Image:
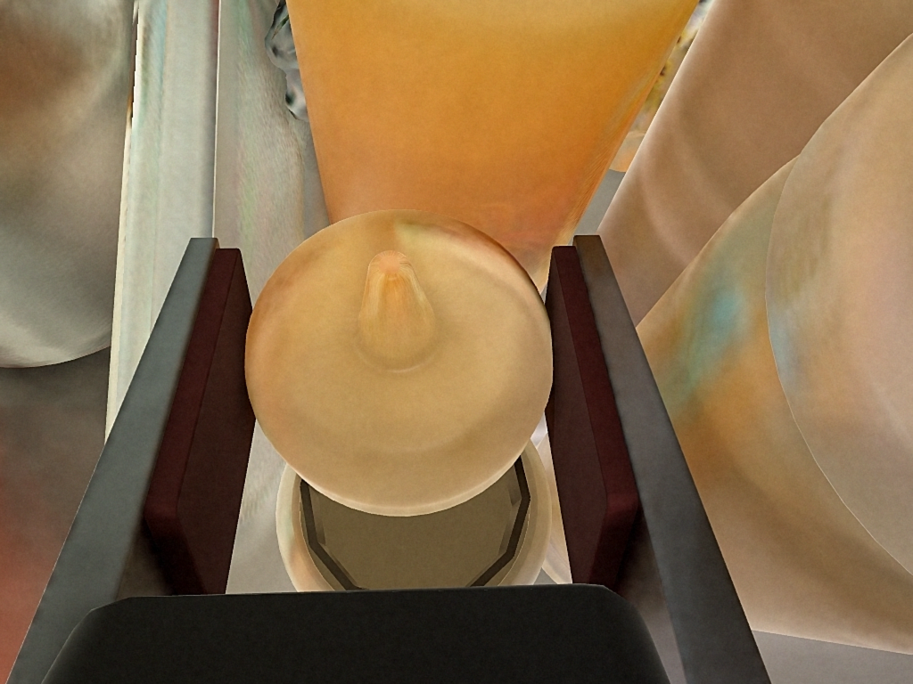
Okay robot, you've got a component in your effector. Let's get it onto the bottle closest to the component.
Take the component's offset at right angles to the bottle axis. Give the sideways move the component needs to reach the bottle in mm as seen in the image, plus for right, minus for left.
+2.1 mm
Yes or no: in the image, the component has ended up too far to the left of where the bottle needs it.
Yes
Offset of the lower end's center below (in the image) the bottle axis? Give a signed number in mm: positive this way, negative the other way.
-16.1
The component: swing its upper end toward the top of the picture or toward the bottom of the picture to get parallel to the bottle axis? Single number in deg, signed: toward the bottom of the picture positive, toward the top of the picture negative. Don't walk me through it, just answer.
1
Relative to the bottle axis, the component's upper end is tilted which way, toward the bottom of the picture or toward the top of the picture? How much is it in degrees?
up, 1 degree
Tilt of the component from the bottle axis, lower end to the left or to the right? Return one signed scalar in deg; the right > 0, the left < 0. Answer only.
1
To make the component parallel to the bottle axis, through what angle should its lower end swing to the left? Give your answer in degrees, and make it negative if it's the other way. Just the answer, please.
1
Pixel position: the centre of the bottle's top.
[415, 491]
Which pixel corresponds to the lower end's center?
[403, 374]
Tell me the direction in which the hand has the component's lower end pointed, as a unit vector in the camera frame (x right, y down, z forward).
[-0.03, 0.31, 0.95]
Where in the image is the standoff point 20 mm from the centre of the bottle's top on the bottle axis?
[415, 474]
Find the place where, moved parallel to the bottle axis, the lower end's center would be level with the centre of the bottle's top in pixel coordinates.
[404, 392]
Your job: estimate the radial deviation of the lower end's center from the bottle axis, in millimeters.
16.3 mm
